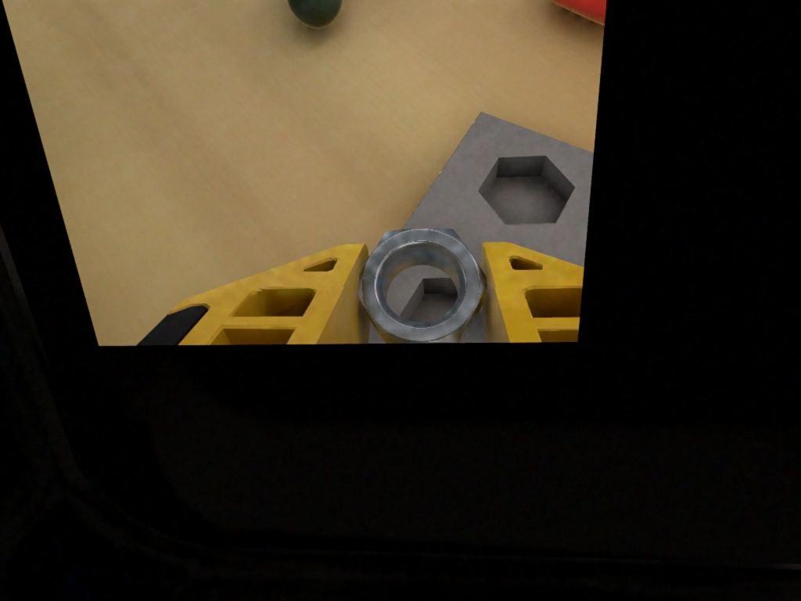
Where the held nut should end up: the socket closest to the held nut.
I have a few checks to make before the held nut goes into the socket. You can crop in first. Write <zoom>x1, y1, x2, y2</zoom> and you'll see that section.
<zoom>340, 200, 630, 490</zoom>
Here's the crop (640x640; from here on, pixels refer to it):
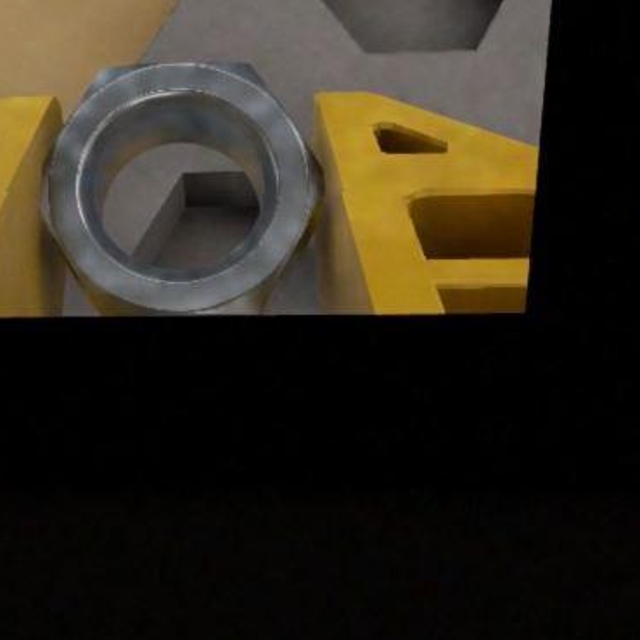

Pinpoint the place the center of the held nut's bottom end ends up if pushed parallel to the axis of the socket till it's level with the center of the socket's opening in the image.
[191, 335]

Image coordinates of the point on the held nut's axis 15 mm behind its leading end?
[176, 170]

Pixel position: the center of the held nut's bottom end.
[181, 222]

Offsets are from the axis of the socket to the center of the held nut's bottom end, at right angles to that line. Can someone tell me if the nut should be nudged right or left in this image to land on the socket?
It should be nudged right.

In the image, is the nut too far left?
Yes

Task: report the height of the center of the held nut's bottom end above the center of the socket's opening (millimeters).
29.2 mm

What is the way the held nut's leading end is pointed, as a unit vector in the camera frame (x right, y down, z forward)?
[0.07, 0.28, 0.96]

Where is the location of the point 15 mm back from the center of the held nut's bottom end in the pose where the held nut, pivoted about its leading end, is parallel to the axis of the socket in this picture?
[174, 141]

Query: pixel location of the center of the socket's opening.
[243, 260]

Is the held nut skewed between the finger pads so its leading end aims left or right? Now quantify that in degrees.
left, 1°

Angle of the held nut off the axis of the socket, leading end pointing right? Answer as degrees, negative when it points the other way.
0

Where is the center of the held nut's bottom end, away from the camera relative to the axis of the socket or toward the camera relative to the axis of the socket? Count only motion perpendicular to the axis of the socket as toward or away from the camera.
toward

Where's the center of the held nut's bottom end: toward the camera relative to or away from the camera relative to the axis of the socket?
toward

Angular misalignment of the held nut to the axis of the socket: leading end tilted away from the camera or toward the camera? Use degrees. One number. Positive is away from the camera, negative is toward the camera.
+10

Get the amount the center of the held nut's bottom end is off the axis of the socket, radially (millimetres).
11.0 mm
